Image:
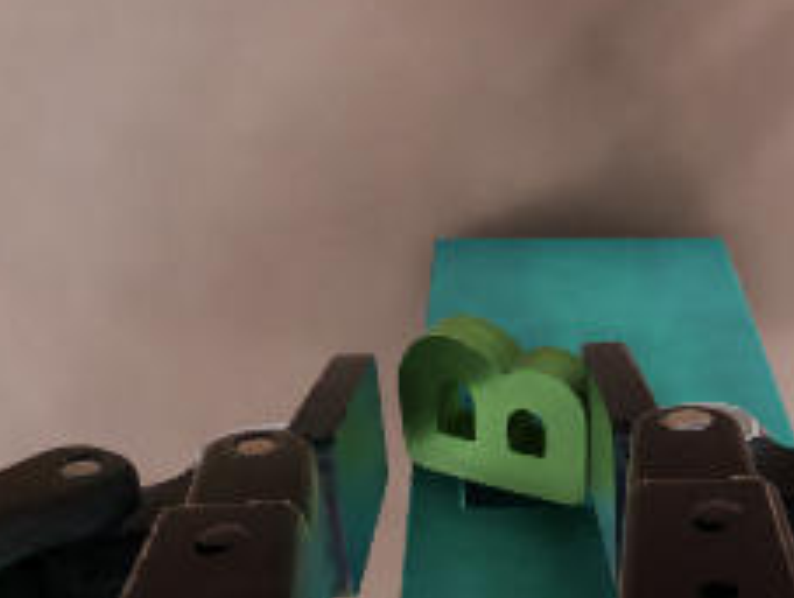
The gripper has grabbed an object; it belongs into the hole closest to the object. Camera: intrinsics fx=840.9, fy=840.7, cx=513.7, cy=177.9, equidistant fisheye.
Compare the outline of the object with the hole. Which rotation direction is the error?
Clockwise
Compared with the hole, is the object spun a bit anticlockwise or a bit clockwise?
clockwise
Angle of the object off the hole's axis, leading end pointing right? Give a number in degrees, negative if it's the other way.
2.0
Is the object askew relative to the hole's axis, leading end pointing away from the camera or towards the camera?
Towards
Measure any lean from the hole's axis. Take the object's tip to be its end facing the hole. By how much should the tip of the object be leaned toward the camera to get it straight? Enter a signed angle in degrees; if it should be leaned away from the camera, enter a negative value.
-14.9°
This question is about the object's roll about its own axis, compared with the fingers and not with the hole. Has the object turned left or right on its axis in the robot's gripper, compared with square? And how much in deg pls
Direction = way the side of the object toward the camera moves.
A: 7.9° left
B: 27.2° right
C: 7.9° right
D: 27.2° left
D
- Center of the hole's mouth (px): x=560, y=486
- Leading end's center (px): x=502, y=473
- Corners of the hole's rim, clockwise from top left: x=461, y=465, x=654, y=462, x=662, y=504, x=460, y=508
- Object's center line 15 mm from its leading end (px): x=500, y=392
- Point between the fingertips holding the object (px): x=489, y=416
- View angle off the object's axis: 54.5°
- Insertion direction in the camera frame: [-0.01, 0.86, 0.51]
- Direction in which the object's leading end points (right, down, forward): [0.01, 0.96, 0.27]
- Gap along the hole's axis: 4 mm
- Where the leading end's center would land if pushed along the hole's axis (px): x=502, y=487
